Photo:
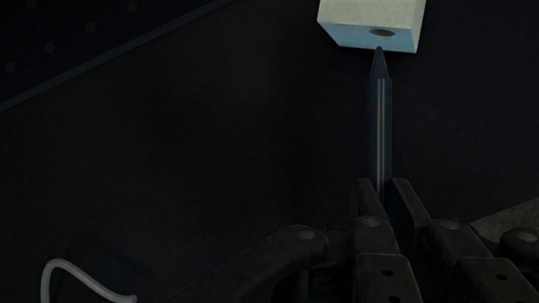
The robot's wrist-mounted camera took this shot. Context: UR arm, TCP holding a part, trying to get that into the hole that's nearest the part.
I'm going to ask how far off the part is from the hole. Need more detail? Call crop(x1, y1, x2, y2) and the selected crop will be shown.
crop(310, 0, 460, 150)
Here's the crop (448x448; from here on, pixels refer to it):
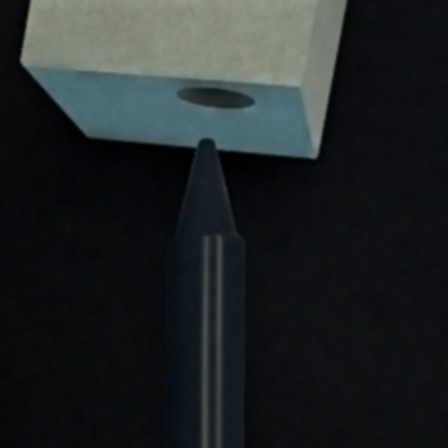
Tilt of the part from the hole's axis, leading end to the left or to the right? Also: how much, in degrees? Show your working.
Leading end at (206,139)
30 mm back along its center line: (204,358)
If it were straight, that would be at (166,359)
The difference has a component of 37.0 px to the right
At about 7.62 px/mm, that's 37.0 / 7.62 = 4.9 mm
Its back end leans asin(4.9 / 30) = 9° that way, so its leading end points to the left
Answer: left, 9°
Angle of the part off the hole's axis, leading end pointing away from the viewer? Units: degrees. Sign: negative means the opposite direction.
8
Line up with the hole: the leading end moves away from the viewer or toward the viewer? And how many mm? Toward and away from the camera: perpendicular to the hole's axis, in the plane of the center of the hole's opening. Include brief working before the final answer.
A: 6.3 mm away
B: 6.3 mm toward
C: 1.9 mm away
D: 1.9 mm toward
Leading end at (206,139), hole at (215,98)
Gap along the axis ≈ 7.2 mm
Pushed straight in, it lands at (216,86)
Its miss has a component of 11.6 px toward the viewer
Scale that way ≈ 1.84 px/mm
Offset = 11.6 / 1.84 = 6.3 mm
Answer: A
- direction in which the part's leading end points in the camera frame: [0.04, -0.99, 0.12]
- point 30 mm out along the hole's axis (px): (176,311)
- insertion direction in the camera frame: [0.17, -0.98, -0.06]
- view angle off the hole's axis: 76°
